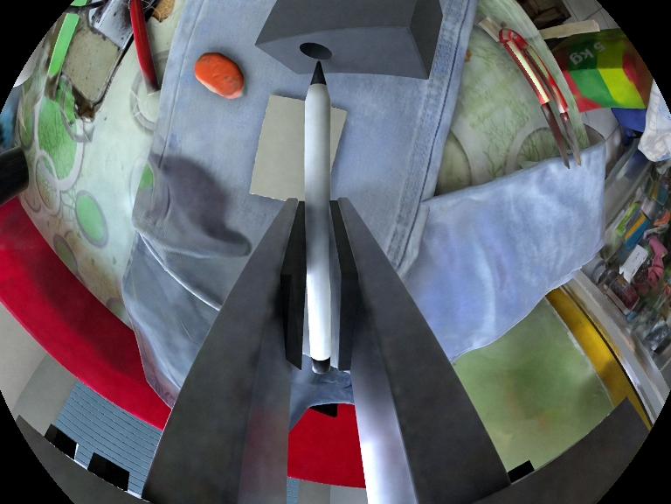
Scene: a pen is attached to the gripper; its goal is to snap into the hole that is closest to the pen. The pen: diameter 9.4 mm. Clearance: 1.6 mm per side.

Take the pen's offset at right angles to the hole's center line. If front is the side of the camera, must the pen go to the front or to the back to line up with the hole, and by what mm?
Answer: To the front, 4 mm.
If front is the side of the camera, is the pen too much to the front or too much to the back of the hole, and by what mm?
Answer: Too much to the back, 4 mm.
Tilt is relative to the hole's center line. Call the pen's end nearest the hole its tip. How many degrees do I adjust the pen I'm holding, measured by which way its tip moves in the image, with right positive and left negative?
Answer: 15.9°
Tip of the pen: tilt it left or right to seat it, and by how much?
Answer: Right by 15.9°
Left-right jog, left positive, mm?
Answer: 2 mm
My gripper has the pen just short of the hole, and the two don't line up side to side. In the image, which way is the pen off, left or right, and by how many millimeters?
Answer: Right, 2 mm
